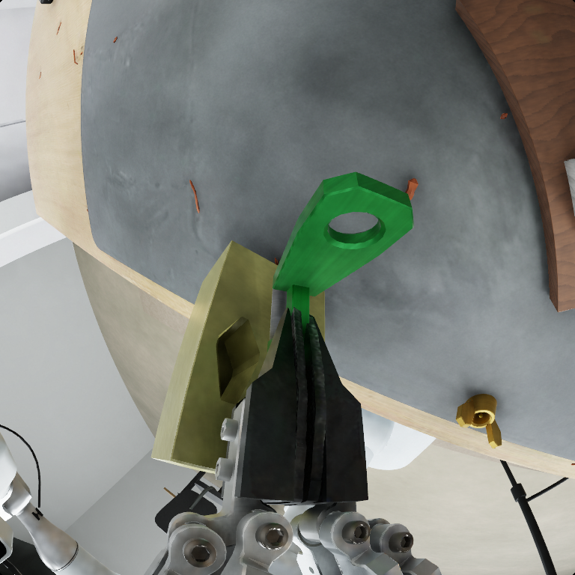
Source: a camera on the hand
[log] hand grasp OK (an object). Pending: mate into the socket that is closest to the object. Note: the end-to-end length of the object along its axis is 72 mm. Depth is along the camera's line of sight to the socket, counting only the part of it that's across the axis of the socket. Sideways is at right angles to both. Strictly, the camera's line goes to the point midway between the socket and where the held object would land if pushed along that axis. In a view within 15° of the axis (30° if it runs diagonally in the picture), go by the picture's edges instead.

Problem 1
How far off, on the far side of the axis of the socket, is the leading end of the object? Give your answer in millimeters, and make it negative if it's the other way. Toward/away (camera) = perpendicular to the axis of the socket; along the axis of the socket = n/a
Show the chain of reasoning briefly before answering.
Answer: Leading end at x=276, y=313, socket at x=237, y=357
Gap along the axis ≈ 10.6 mm
Pushed straight in, it lands at x=263, y=324
Its miss has a component of 40.5 px farther from the camera
Scale that way ≈ 1.93 px/mm
Offset = 40.5 / 1.93 = 21.0 mm
Answer: 21.0
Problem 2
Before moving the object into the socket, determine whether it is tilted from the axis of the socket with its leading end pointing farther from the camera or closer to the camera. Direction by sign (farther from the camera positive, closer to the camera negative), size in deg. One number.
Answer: 19
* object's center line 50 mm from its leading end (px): x=336, y=254
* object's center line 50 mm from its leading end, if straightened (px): x=367, y=238
